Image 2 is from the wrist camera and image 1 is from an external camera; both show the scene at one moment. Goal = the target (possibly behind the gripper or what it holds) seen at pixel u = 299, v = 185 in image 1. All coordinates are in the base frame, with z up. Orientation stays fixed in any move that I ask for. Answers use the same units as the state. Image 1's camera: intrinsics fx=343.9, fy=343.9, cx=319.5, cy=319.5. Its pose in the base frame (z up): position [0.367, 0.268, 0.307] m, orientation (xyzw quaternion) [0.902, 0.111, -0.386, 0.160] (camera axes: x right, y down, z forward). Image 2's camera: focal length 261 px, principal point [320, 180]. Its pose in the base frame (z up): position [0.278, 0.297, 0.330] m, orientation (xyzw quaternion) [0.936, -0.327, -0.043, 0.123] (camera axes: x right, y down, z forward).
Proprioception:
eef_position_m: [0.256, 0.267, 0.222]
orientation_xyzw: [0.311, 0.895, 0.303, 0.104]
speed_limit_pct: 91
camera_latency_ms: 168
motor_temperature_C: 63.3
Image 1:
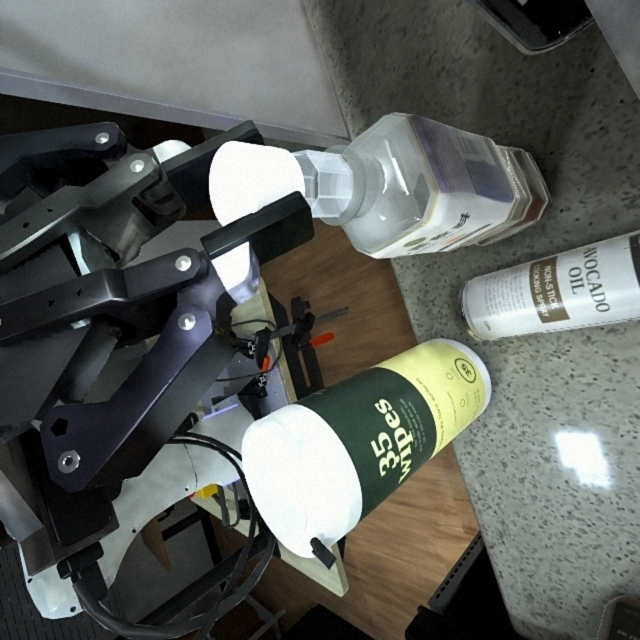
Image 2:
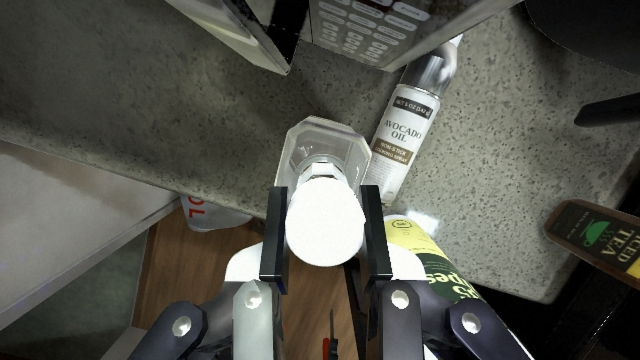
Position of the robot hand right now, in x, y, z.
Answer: [0.256, 0.267, 0.222]

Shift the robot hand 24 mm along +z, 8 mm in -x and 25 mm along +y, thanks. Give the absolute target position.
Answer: [0.248, 0.292, 0.246]
